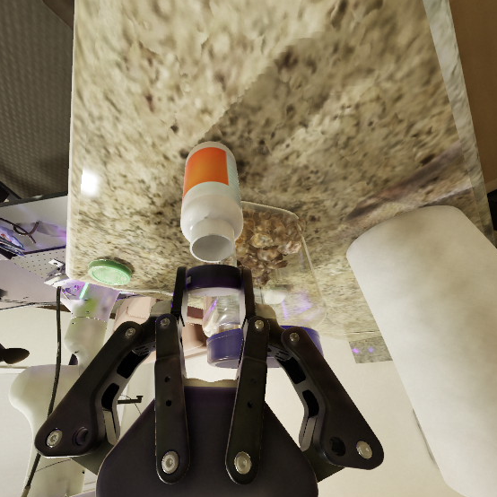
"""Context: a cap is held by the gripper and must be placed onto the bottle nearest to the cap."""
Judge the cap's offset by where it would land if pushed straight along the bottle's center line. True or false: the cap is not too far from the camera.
False
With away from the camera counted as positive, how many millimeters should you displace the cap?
-5.2 mm
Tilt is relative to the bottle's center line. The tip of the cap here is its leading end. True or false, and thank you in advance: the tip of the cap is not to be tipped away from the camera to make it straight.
False
